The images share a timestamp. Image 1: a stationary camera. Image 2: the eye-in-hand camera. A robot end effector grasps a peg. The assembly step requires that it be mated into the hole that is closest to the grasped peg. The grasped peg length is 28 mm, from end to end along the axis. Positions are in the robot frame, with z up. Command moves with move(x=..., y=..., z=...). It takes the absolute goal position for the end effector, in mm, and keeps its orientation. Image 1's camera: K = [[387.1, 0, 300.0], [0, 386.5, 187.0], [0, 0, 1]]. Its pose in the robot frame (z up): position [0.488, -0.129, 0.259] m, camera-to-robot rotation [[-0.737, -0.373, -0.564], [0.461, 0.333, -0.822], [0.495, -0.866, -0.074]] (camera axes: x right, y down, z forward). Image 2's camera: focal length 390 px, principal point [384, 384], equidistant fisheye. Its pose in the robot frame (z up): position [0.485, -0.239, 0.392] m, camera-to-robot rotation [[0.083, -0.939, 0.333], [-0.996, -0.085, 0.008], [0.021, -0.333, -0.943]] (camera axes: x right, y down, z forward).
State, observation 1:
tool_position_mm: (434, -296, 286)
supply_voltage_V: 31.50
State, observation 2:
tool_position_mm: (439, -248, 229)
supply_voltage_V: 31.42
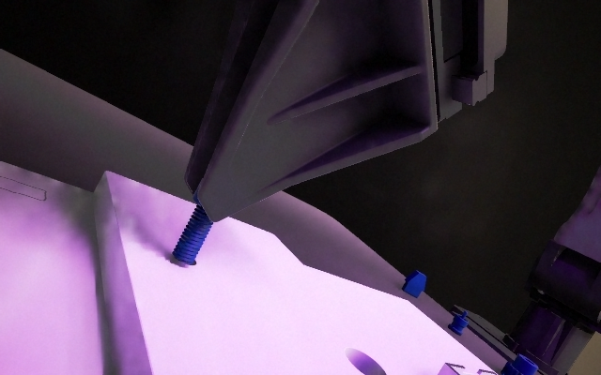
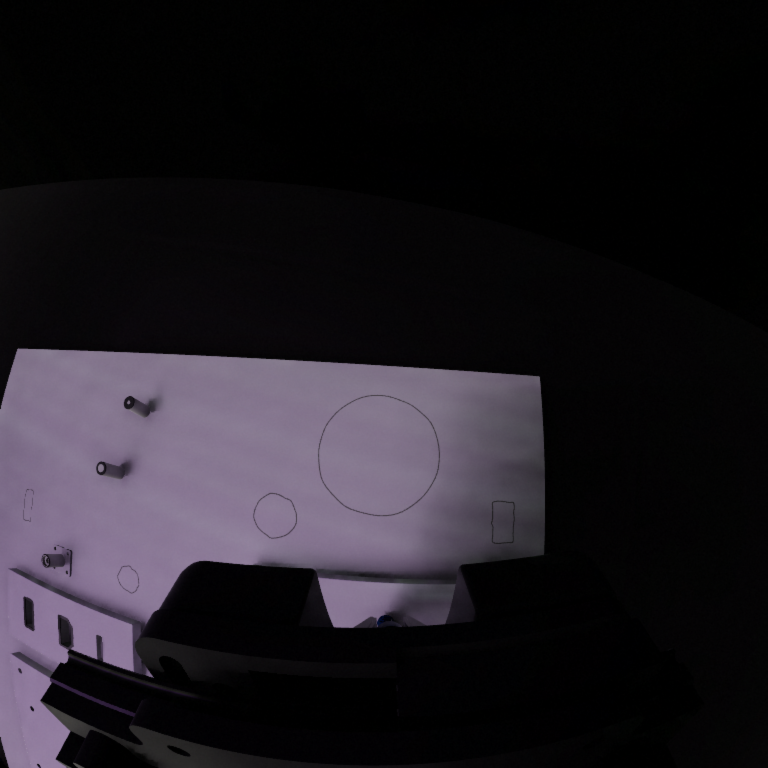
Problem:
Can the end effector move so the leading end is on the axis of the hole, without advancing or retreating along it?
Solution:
move(x=436, y=-254, z=229)
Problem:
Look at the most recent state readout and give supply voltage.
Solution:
31.42 V
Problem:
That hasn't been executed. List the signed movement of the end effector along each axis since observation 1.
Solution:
(5, 48, -57)
